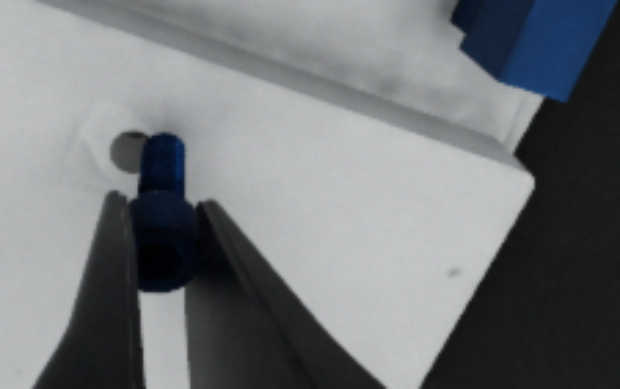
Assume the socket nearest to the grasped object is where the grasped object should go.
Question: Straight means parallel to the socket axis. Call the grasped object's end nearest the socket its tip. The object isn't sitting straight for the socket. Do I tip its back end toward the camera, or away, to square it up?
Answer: Toward

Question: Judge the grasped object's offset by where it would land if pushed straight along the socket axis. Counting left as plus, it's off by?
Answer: -5.7 mm

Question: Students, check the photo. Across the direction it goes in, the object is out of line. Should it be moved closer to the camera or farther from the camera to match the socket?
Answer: Farther
